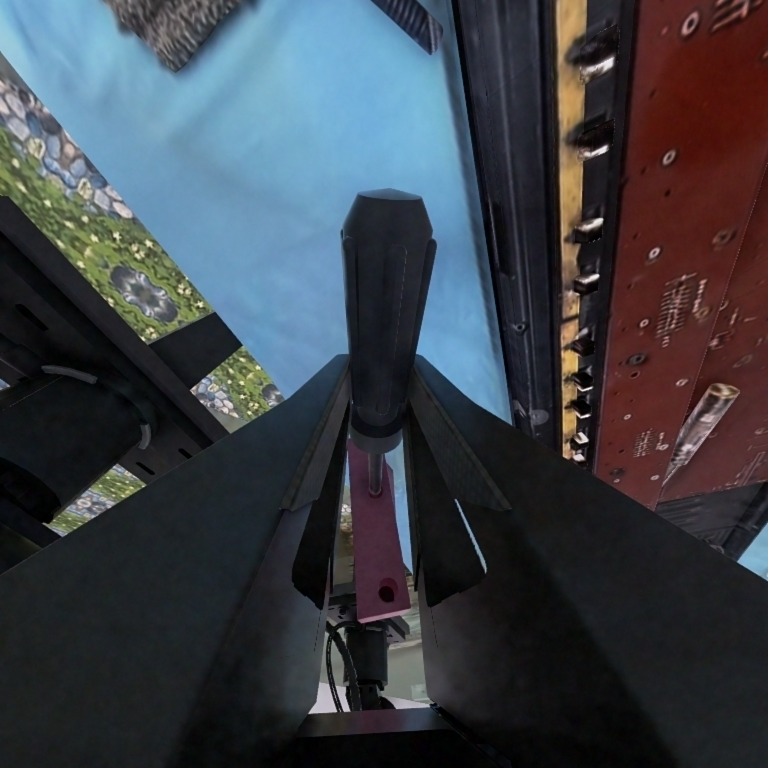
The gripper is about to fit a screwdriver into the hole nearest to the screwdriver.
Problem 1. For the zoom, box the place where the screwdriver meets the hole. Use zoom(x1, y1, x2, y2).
zoom(320, 440, 420, 540)
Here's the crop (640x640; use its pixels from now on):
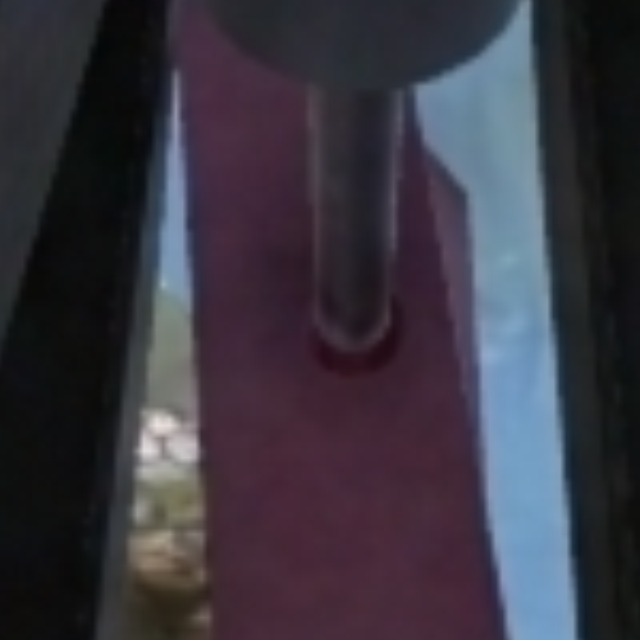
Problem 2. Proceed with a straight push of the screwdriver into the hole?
Yes. It's lined up and straight, so push it straight in.
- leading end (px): [352, 321]
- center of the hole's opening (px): [354, 325]
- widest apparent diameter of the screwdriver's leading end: 75 px
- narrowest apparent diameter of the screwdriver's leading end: 73 px
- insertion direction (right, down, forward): [-0.03, 0.71, 0.71]
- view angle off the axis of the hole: 21.7°
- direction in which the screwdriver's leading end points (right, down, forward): [-0.05, 0.72, 0.69]
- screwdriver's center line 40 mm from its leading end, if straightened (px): [355, 80]
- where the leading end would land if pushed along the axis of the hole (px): [352, 330]
